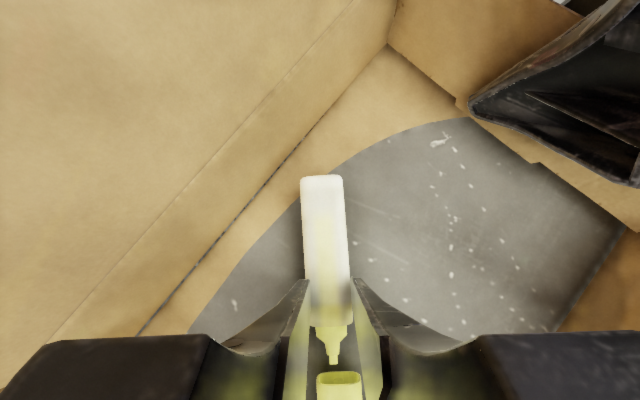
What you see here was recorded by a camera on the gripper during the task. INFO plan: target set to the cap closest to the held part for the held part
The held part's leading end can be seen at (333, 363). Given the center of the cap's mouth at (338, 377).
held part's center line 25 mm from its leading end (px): (330, 316)
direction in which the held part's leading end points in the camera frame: [0.07, 1.00, -0.01]
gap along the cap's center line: 8 mm
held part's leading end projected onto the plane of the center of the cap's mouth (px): (334, 380)
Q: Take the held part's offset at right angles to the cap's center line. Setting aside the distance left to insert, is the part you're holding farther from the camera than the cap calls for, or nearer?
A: Nearer
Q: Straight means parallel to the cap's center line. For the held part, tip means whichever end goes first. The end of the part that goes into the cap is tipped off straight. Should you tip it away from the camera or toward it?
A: toward
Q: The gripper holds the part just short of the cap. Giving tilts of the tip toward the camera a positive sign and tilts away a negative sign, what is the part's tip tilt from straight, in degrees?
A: -9°
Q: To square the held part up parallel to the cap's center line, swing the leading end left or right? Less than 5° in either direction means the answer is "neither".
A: neither
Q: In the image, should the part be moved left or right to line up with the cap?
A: Right
